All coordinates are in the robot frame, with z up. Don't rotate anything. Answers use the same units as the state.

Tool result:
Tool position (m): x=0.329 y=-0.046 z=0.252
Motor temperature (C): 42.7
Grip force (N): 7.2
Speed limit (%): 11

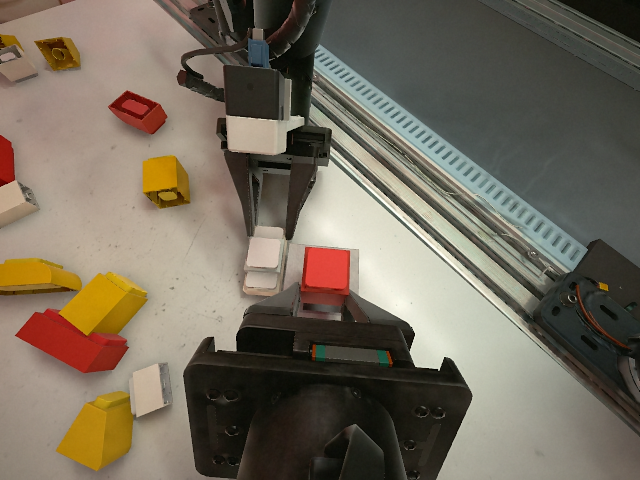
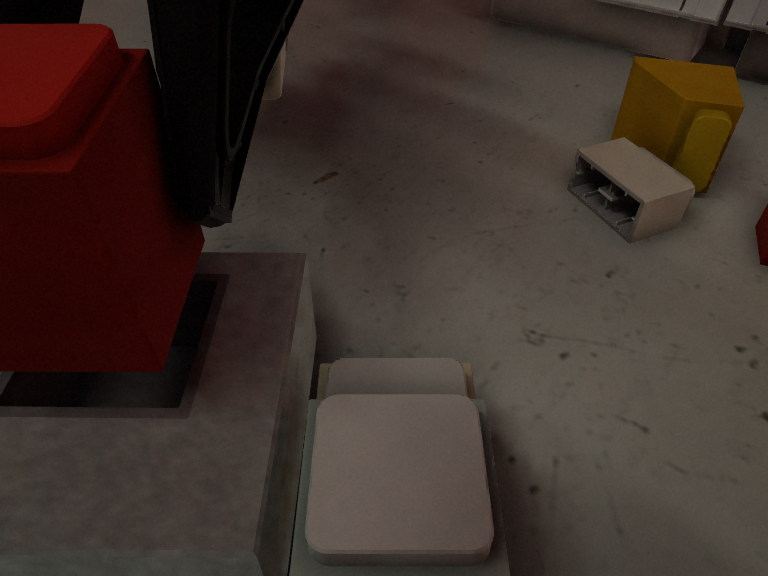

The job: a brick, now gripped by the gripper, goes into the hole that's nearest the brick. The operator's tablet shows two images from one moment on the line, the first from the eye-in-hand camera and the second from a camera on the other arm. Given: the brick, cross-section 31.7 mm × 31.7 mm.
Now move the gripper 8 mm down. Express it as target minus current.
x=0.000 y=0.000 z=-0.008
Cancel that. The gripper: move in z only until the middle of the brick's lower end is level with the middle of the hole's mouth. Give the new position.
x=0.329 y=-0.046 z=0.239
